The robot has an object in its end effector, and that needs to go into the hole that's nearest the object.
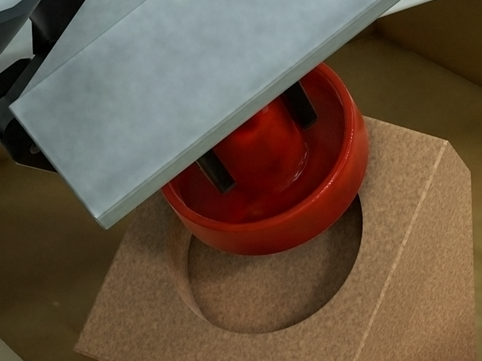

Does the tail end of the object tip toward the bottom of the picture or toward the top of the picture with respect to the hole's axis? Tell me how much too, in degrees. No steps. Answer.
Up, 8°

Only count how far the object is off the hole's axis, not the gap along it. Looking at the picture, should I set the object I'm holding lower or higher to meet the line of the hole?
lower

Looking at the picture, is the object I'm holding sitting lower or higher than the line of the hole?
higher
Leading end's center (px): [269, 164]
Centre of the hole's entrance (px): [263, 233]
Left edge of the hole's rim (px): [166, 243]
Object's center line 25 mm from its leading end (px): [247, 129]
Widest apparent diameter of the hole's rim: 209 px
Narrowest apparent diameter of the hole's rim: 184 px
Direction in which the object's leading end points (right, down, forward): [0.28, 0.48, 0.83]
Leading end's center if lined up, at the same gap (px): [250, 222]
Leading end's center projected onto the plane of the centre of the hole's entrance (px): [281, 176]
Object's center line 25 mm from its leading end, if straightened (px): [245, 139]
